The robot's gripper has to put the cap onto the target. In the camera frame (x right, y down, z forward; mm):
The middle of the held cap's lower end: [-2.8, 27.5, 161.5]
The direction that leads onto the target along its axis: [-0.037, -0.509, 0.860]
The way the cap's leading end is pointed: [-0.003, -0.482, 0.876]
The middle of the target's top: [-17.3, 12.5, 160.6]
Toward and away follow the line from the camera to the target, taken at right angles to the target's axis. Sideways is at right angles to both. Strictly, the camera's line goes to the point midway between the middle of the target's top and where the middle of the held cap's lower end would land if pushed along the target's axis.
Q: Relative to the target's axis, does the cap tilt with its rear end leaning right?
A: No
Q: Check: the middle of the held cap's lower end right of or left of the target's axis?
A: Right
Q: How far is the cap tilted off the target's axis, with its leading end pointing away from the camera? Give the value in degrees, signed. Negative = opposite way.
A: +2
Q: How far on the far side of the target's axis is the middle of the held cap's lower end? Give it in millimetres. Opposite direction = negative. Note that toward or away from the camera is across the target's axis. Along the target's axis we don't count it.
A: +12.6
